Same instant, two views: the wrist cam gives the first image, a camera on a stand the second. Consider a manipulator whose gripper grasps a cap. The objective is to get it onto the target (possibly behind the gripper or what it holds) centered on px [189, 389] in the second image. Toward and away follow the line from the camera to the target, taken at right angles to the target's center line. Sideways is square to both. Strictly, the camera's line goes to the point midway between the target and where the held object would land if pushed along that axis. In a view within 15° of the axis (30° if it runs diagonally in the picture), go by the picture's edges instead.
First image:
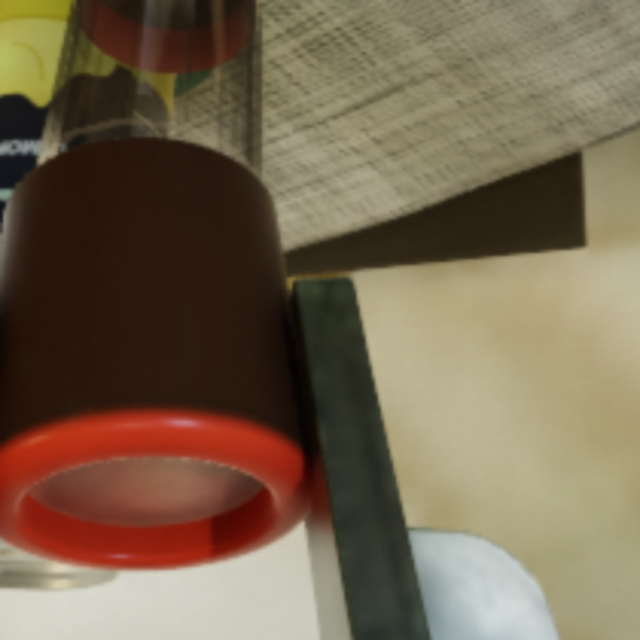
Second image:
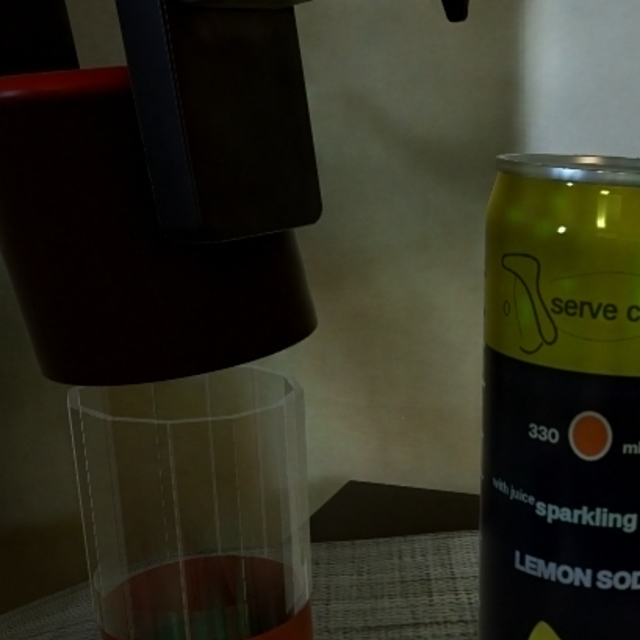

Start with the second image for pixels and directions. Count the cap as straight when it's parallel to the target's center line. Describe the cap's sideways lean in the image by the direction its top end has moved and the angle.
Left, 9°
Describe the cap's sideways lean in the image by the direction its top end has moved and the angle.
Left, 9°
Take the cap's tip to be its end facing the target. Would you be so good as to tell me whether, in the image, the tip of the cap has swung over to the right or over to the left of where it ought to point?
It has swung 9° over to the right.
